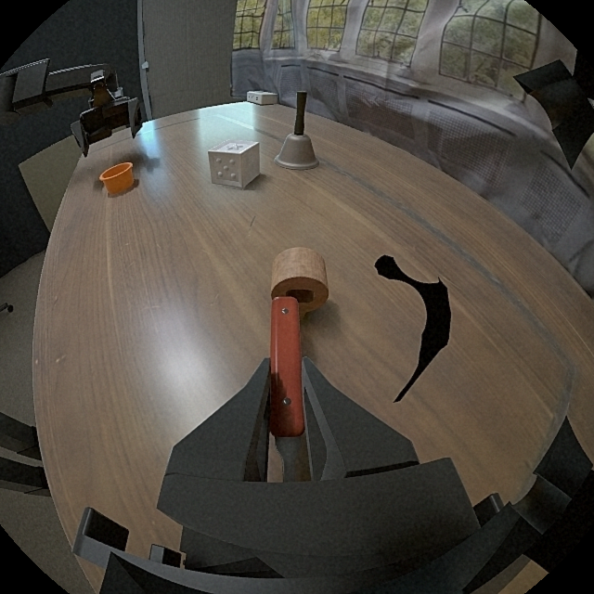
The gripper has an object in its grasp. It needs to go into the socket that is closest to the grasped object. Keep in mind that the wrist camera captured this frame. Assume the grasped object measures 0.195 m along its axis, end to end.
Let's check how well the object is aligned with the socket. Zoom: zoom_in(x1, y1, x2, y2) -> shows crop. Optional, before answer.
zoom_in(210, 250, 350, 390)
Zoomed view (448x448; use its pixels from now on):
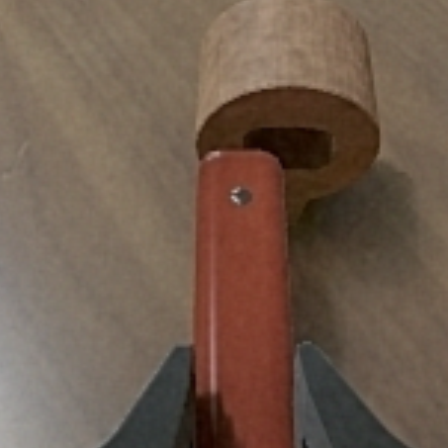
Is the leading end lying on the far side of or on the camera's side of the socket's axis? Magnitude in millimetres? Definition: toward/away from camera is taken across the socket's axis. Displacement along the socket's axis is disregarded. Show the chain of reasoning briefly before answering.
Leading end at (240, 160), socket at (288, 148)
Gap along the axis ≈ 6.4 mm
Pushed straight in, it lands at (240, 135)
Its miss has a component of 13.4 px towards the camera
Scale that way ≈ 2.99 px/mm
Offset = 13.4 / 2.99 = 4.5 mm
Answer: 4.5 mm to the camera's side
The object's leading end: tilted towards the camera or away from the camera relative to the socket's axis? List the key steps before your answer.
Leading end at (240, 160)
50 mm back along its center line: (242, 383)
If it were straight, that would be at (237, 389)
The difference has a component of 6.2 px towards the camera
At about 2.2 px/mm, that's 6.2 / 2.2 = 2.8 mm
Its back end leans asin(2.8 / 50) = 3° that way, so its leading end points away from the camera
Answer: Away
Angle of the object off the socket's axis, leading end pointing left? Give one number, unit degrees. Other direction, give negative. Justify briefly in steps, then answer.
Leading end at (240, 160)
50 mm back along its center line: (242, 383)
If it were straight, that would be at (237, 389)
The difference has a component of 6.0 px right
At about 5.88 px/mm, that's 6.0 / 5.88 = 1.0 mm
Its back end leans asin(1.0 / 50) = 1° that way, so its leading end points left
Answer: 1
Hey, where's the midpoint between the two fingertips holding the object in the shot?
(244, 374)
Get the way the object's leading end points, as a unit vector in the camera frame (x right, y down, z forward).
[-0.04, -0.75, 0.67]
